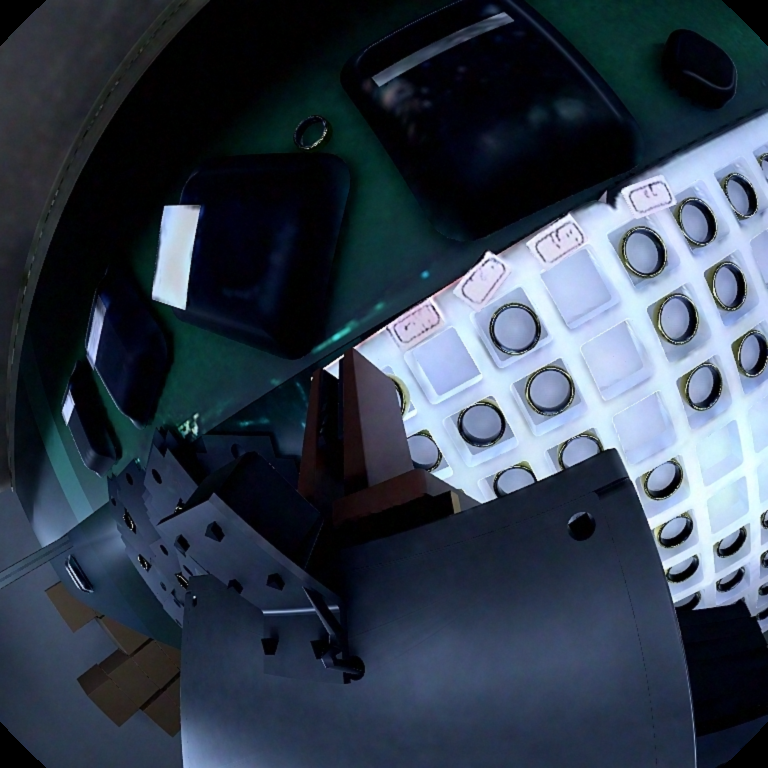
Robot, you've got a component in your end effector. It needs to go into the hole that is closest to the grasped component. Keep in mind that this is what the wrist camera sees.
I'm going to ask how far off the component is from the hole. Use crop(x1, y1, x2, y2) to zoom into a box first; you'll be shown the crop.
crop(340, 340, 490, 490)
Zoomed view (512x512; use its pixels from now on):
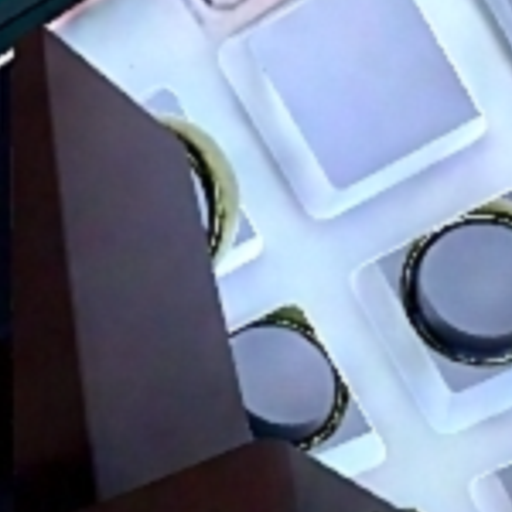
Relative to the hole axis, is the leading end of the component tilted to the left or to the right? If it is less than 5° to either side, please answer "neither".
neither
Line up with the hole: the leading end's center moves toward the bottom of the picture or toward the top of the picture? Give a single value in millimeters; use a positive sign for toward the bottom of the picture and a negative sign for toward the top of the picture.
+6.0
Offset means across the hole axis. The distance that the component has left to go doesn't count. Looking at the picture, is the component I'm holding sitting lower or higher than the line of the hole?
higher
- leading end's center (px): (155, 200)
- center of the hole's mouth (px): (139, 208)
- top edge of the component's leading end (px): (158, 109)
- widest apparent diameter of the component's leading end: 182 px
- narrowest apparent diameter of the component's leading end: 164 px
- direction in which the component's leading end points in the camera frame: [0.38, -0.15, 0.91]
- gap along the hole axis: 14.3 mm
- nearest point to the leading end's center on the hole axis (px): (100, 237)
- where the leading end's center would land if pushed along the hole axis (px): (191, 173)
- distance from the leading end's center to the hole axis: 9.9 mm
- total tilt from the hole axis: 5°
